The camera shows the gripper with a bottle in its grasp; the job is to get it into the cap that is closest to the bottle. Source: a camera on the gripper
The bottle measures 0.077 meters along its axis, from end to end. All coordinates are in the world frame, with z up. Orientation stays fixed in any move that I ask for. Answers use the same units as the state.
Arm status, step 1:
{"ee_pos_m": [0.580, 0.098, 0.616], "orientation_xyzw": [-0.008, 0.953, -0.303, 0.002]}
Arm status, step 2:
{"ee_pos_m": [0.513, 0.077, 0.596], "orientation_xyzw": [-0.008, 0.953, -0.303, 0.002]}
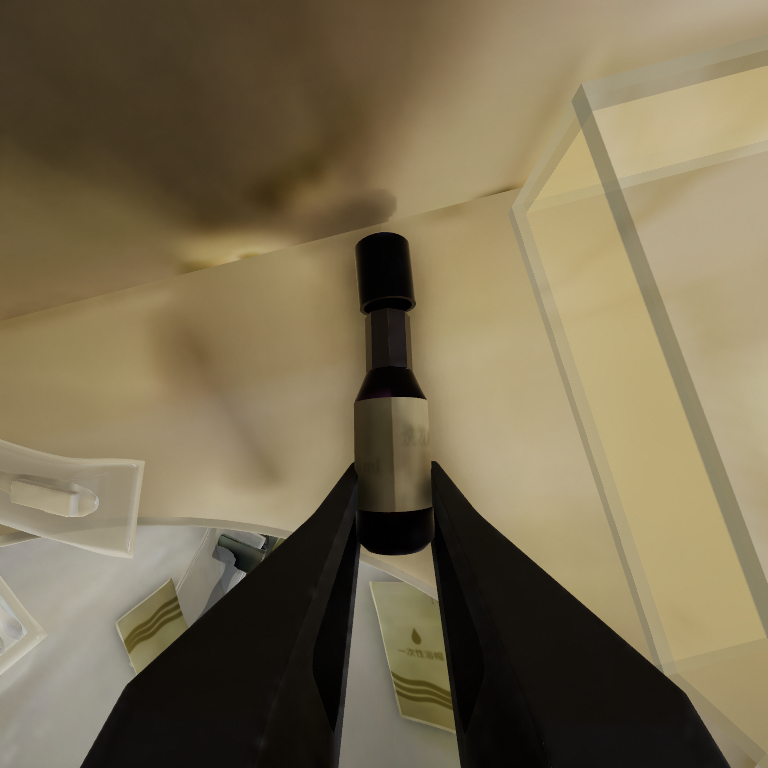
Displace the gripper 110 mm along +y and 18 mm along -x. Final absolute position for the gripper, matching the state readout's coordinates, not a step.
[0.495, 0.187, 0.596]
